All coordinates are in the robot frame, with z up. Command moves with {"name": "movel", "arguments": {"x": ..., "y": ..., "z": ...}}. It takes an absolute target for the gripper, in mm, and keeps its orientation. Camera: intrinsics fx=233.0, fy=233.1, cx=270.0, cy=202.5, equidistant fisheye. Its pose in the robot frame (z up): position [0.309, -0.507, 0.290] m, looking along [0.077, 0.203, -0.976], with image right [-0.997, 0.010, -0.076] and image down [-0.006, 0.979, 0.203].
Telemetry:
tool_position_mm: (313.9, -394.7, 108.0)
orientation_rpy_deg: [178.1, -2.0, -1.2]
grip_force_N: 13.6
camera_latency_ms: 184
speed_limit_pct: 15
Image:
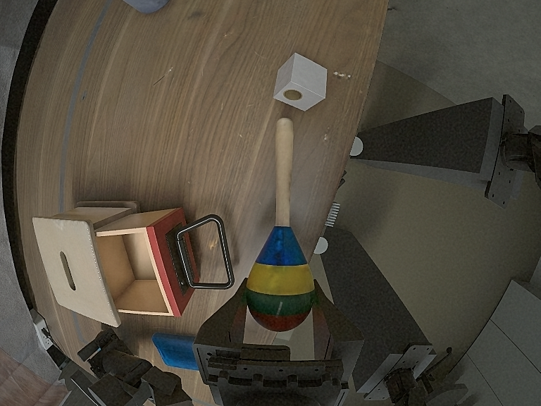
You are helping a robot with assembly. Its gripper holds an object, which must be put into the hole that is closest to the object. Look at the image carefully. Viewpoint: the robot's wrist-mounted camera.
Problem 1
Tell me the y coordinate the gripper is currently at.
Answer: -394.7 mm
